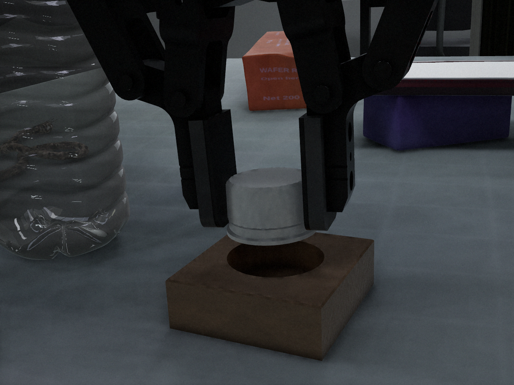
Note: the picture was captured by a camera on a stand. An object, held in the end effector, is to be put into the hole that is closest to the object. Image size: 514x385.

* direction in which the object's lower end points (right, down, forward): [0.08, 0.96, 0.28]
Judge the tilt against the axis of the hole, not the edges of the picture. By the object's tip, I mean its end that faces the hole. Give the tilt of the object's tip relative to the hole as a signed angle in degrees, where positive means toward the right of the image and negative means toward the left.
+2.0°
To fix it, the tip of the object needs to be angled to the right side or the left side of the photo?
It needs to be angled to the left side.
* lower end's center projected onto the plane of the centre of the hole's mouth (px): [273, 257]
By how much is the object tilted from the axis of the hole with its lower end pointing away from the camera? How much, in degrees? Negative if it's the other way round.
-1.3
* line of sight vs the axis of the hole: 66.5°
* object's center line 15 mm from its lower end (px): [269, 187]
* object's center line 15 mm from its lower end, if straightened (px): [270, 187]
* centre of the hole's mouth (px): [275, 256]
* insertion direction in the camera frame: [0.04, 0.95, 0.31]
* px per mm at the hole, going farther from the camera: 1.1
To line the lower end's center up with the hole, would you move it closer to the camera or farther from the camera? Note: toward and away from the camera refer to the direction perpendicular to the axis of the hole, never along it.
farther
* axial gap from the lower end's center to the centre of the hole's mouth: 11 mm
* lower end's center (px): [272, 228]
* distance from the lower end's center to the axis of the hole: 2 mm
